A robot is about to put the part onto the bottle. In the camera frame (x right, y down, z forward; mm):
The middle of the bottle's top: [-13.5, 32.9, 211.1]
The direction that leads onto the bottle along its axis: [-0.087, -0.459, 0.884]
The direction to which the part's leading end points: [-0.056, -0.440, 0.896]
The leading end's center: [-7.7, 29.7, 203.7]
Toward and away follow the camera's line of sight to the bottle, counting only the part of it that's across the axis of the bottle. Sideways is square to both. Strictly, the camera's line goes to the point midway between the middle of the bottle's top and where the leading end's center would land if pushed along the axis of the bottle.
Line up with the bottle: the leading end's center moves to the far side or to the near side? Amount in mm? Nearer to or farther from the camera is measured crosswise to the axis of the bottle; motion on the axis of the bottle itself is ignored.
Far side, 6.1 mm
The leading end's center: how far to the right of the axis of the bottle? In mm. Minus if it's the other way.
5.6
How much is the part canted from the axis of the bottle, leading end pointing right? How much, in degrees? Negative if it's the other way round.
1.7
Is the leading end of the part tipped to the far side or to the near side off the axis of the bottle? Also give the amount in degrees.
Far side, 1.4°
